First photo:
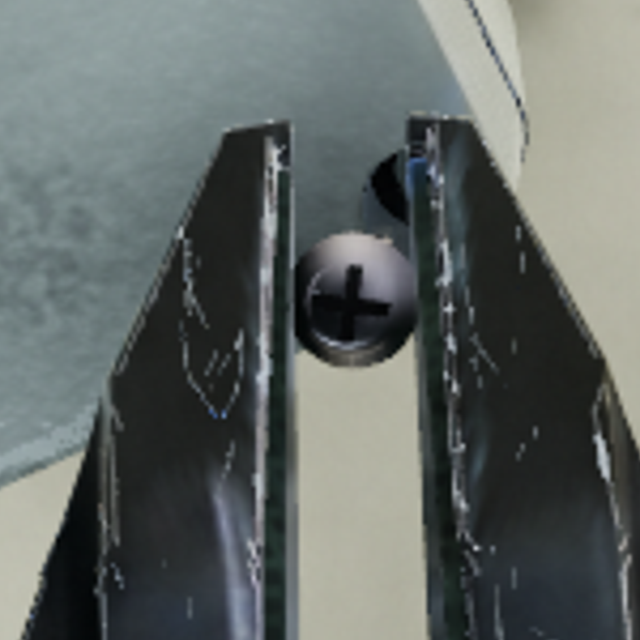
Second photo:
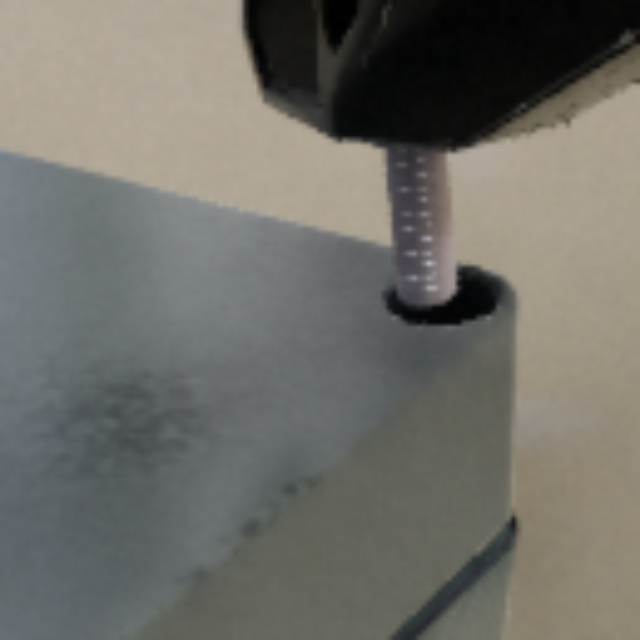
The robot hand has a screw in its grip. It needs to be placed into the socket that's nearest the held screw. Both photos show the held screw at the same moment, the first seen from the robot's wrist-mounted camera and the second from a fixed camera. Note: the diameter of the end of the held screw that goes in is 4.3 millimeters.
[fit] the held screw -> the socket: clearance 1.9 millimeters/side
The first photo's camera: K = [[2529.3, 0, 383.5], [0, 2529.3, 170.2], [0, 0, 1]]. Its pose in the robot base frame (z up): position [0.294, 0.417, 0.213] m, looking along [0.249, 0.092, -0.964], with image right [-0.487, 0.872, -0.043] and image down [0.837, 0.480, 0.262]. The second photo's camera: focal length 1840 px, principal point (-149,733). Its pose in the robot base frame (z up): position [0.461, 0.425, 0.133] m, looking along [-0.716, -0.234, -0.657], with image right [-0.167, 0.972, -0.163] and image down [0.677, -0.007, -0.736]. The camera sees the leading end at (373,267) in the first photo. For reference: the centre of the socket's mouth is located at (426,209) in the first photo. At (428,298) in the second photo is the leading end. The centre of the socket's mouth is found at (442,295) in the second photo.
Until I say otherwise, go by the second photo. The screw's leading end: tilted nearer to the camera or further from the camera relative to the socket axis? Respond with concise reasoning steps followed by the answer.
If it were straight, the screw would be seen about 60° from end-on
It's seen about 71° from end-on
Its back end leans 71 - 60 = 11° further from the camera, so its leading end points nearer to the camera
Answer: nearer

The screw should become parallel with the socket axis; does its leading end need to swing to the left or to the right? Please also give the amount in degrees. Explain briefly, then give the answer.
Leading end at (428,298)
10 mm back along its center line: (416,160)
If it were straight, that would be at (434,168)
The difference has a component of 19.2 px to the left
At about 15.31 px/mm, that's 19.2 / 15.31 = 1.3 mm
Its back end leans asin(1.3 / 10) = 7° that way, so its leading end points to the right
Answer: 7° left

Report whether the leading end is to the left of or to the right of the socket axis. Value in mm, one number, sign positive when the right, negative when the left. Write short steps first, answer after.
Leading end at (428,298), socket at (442,295)
Gap along the axis ≈ 2.3 mm
Pushed straight in, it lands at (427,326)
Its miss has a component of 13.2 px to the left
Scale that way ≈ 14.34 px/mm
Offset = 13.2 / 14.34 = 0.9 mm
Answer: -0.9

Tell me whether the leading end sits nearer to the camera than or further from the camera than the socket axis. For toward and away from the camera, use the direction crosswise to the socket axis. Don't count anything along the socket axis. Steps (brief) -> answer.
The second photo: leading end at (428,298), socket at (442,295)
The first photo: leading end at (373,267), socket at (426,209)
Let g be the gap along the axis, d the offset away from the second photo's camera, and s the offset to the right in the second photo
s ≈ -0.9 mm
In the second photo it looks -0.2 mm out along the axis: 0.87 g + 0.5 d = -0.2
In the first photo it looks 4.0 mm out along the axis: 0.28 g - 0.84 d + 0.46 s = 4.0
Solving: g = 2.3 mm, d = -4.5 mm
Answer: nearer
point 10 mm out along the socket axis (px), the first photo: (421,256)
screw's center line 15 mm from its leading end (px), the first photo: (360,289)
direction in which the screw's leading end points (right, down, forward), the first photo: [0.05, -0.04, 1.00]
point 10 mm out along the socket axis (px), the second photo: (448,169)
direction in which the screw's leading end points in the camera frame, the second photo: [0.23, 0.85, 0.48]
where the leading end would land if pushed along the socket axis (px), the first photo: (374,257)
